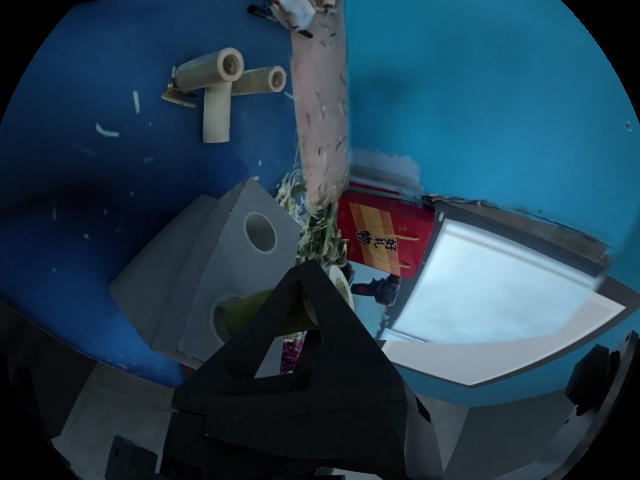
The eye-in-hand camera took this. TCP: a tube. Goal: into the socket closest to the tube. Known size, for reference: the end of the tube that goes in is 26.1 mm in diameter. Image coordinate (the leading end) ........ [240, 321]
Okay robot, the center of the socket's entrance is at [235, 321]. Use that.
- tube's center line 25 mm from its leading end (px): [274, 312]
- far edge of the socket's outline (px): [254, 317]
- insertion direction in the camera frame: [-0.81, 0.36, 0.46]
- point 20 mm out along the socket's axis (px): [257, 317]
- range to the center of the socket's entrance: 14.5 cm
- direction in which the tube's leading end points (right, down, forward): [-0.87, 0.36, 0.32]
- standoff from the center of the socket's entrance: 5 mm

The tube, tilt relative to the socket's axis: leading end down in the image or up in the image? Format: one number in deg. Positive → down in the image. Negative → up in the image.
1

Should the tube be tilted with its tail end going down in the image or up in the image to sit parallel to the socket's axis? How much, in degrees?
1° down

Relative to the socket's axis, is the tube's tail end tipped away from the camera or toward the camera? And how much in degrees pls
8° away
